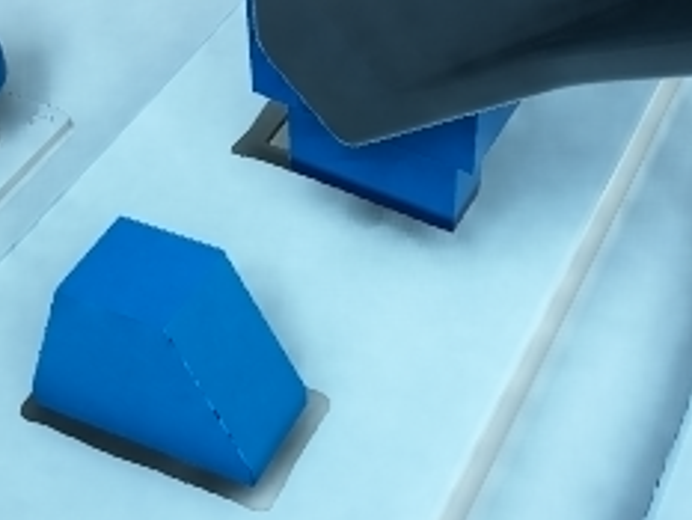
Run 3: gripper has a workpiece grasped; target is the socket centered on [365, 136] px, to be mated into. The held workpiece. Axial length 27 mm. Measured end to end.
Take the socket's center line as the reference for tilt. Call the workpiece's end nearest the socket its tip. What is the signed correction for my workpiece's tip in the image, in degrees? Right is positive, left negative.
3°
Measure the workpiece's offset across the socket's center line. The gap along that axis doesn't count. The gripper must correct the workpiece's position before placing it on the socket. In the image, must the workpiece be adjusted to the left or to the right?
To the left
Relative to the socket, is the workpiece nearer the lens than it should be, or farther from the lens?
Nearer
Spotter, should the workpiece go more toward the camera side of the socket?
No
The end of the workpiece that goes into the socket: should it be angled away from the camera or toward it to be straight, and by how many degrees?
Toward the camera, 3°
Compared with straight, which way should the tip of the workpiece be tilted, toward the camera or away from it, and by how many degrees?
Toward the camera, 3°
